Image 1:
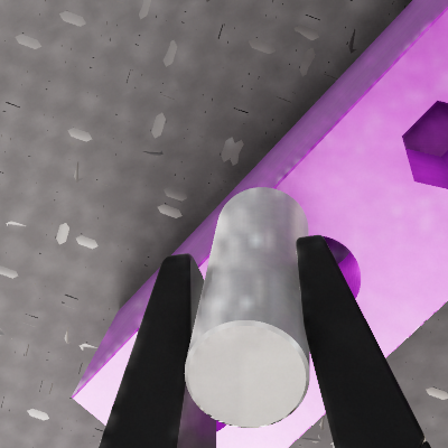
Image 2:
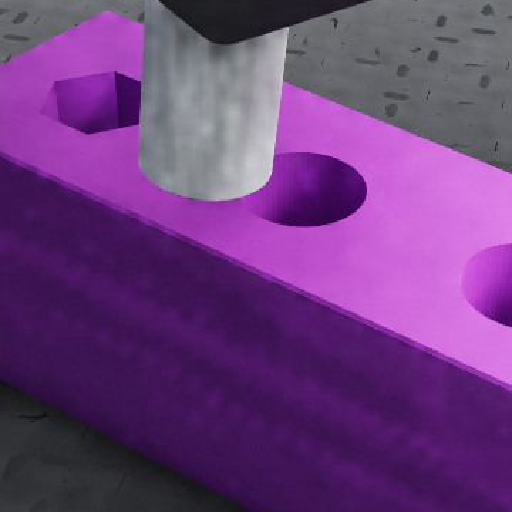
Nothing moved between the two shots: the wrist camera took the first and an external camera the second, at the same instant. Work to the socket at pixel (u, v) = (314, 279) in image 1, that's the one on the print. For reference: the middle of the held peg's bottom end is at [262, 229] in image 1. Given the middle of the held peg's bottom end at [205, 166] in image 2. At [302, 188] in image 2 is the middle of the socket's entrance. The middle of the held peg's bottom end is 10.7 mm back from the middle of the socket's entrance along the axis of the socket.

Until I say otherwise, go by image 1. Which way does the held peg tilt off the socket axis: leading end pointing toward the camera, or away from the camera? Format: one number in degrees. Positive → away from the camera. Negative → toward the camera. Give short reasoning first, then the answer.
If it were straight, the held peg would be seen about 17° from end-on
It's seen about 23° from end-on
Its tail end leans 23 - 17 = 6° away from the camera, so its leading end points toward the camera
So: -6
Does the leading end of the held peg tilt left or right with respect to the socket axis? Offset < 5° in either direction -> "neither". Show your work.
Leading end at [262, 229]
30 mm back along its center line: [254, 308]
If it were straight, that would be at [250, 290]
The difference has a component of 5.0 px right
At about 6.87 px/mm, that's 5.0 / 6.87 = 0.7 mm
Its tail end leans asin(0.7 / 30) = 1° that way, so its leading end points left
So: neither
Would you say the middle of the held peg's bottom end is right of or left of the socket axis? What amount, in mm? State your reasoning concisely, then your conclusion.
Leading end at [262, 229], socket at [314, 279]
Gap along the axis ≈ 10.7 mm
Pushed straight in, it lands at [266, 212]
Its miss has a component of 54.5 px left
Scale that way ≈ 5.31 px/mm
Offset = 54.5 / 5.31 = 10.3 mm
So: left, 10.3 mm
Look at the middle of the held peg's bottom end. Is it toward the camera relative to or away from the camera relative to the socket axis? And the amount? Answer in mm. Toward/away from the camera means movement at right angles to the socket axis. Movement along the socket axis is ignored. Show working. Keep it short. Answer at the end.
Image 1: leading end at [262, 229], socket at [314, 279]
Image 2: leading end at [205, 166], socket at [302, 188]
Let g be the gap along the axis, d the offset away from image 1's camera, and s the offset to the right in image 1
s ≈ -10.3 mm
In image 1 it looks -8.6 mm out along the axis: 0.35 g + 0.93 d + 0.08 s = -8.6
In image 2 it looks 2.4 mm out along the axis: 0.81 g + 0.03 d + 0.58 s = 2.4
Solving: g = 10.8 mm, d = -12.4 mm
So: toward, 12.4 mm
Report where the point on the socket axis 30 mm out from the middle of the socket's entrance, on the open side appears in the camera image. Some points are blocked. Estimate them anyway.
[313, 344]
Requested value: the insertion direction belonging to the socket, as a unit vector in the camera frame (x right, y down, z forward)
[0.07, -0.31, 0.95]
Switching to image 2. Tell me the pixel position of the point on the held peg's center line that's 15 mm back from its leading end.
[214, 59]
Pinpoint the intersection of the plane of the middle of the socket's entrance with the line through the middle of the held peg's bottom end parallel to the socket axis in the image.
[208, 234]
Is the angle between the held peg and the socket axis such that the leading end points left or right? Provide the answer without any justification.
left
